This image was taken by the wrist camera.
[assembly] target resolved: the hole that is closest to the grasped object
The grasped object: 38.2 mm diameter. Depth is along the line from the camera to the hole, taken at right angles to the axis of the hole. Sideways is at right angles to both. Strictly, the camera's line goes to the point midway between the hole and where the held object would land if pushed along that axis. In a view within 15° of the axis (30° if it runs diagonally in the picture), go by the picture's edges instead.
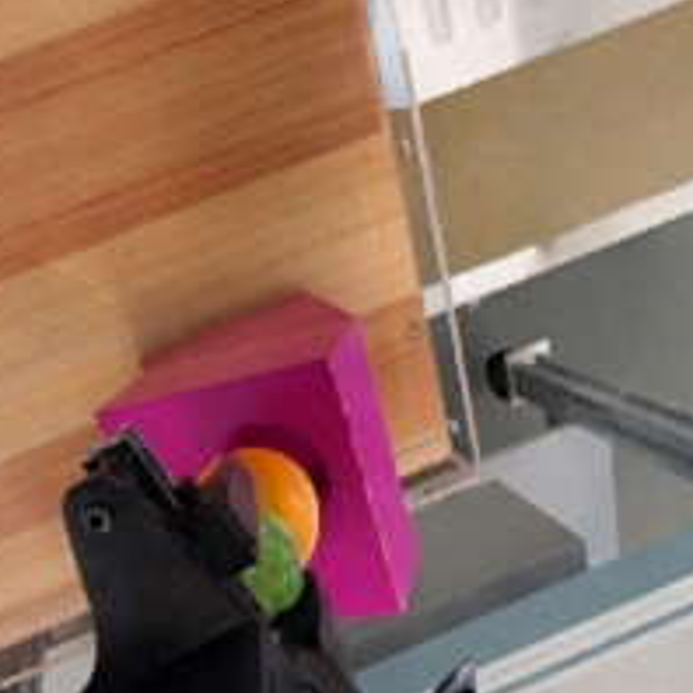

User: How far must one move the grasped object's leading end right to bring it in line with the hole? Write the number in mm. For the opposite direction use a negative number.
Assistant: 0.4
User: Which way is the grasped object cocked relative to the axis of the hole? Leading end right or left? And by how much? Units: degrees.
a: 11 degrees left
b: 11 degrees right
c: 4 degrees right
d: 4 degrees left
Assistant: a
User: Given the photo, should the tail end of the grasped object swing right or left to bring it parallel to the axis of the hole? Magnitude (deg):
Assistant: 11 degrees left
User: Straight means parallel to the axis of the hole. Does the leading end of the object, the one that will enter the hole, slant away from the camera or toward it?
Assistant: away
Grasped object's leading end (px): (255, 504)
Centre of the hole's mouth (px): (271, 480)
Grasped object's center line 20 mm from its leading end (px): (251, 535)
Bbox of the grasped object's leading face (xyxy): [193, 446, 316, 557]
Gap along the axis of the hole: 15.0 mm
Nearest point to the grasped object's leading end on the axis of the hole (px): (257, 504)
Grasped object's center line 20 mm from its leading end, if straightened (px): (233, 540)
